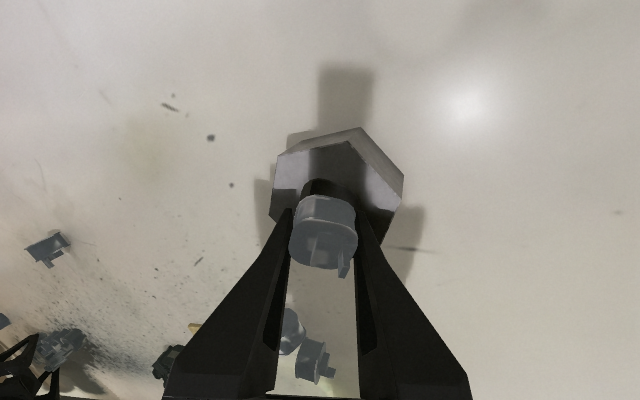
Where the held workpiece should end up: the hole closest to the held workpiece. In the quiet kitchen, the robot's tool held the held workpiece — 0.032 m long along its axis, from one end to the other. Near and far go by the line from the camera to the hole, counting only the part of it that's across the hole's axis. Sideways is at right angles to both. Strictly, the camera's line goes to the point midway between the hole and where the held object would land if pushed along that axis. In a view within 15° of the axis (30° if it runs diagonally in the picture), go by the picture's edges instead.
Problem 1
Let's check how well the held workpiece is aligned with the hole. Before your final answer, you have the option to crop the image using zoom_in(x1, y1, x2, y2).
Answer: zoom_in(240, 160, 370, 290)
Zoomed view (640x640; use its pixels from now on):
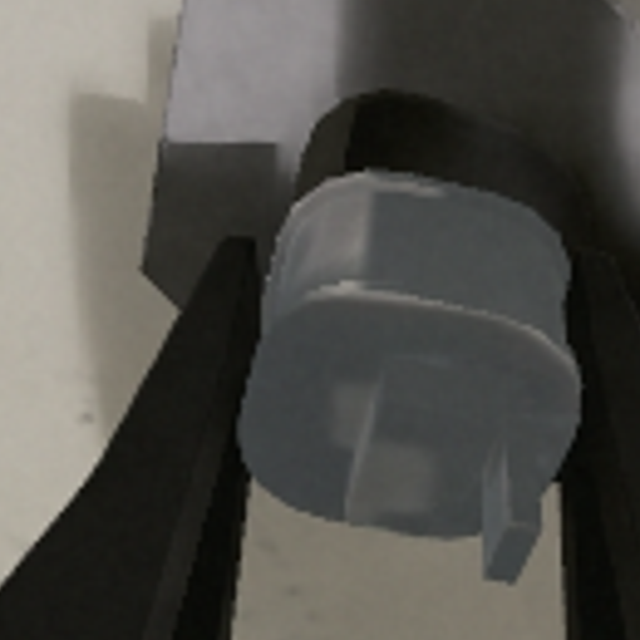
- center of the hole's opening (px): (431, 239)
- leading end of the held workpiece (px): (413, 296)
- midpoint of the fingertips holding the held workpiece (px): (413, 274)
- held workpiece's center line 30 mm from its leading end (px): (403, 511)
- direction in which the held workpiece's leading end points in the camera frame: [0.04, -0.57, 0.82]
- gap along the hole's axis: 6.1 mm
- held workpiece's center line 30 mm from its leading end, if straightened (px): (312, 464)
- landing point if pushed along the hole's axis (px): (429, 269)
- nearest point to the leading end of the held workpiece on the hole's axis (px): (415, 265)

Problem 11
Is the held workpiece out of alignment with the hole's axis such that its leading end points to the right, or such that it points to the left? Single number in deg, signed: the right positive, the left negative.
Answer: -18

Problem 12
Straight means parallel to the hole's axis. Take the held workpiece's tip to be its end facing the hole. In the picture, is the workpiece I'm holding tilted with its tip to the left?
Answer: Yes

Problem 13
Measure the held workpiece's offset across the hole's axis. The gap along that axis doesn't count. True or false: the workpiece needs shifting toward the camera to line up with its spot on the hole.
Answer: True

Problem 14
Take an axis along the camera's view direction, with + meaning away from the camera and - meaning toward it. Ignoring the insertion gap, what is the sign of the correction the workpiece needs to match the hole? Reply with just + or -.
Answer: -
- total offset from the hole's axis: 3.8 mm
